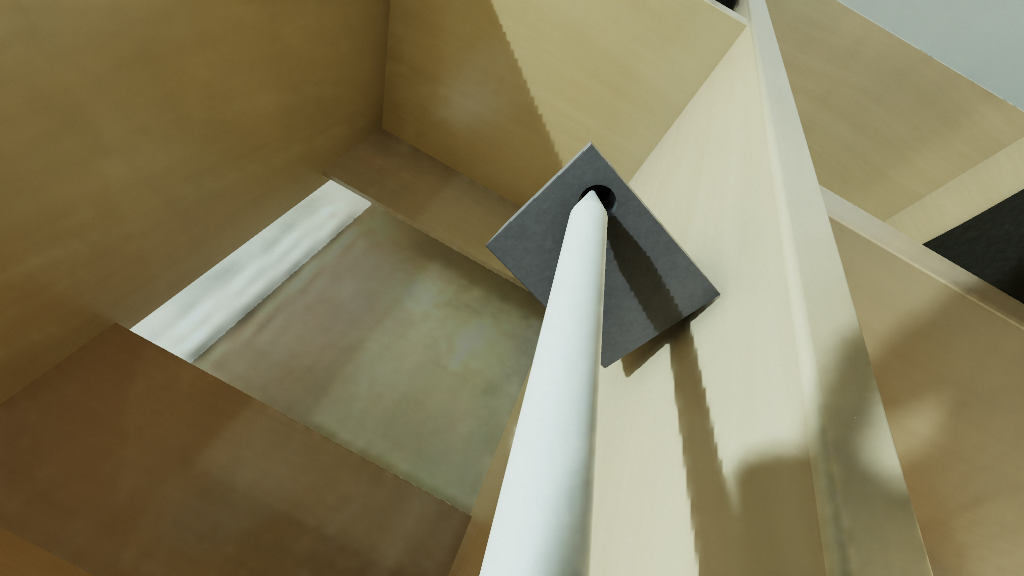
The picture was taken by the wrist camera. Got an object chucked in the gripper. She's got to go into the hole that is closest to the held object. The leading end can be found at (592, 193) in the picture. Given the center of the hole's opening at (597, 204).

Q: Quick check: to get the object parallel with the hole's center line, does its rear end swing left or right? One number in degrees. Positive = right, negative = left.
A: 2
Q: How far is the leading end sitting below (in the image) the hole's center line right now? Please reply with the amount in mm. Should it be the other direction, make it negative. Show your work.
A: Leading end at (592, 193), hole at (597, 204)
Gap along the axis ≈ 1.3 mm
Pushed straight in, it lands at (592, 192)
Its miss has a component of 11.7 px toward the top of the picture
Scale that way ≈ 3.65 px/mm
Offset = 11.7 / 3.65 = 3.2 mm
Answer: -3.2
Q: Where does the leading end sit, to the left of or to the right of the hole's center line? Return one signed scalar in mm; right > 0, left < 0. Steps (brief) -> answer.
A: Leading end at (592, 193), hole at (597, 204)
Gap along the axis ≈ 1.3 mm
Pushed straight in, it lands at (592, 192)
Its miss has a component of 6.1 px left
Scale that way ≈ 3.66 px/mm
Offset = 6.1 / 3.66 = 1.7 mm
Answer: -1.7
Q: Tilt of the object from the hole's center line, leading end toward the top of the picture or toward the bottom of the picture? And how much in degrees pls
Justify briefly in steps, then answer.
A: Leading end at (592, 193)
50 mm back along its center line: (576, 298)
If it were straight, that would be at (594, 242)
The difference has a component of 59.3 px toward the bottom of the picture
At about 5.87 px/mm, that's 59.3 / 5.87 = 10.1 mm
Its rear end leans asin(10.1 / 50) = 12° that way, so its leading end points toward the top of the picture
Answer: up, 12 degrees
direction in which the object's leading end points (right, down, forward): [0.22, -0.56, 0.80]
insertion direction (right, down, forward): [0.19, -0.38, 0.90]
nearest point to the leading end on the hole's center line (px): (597, 205)
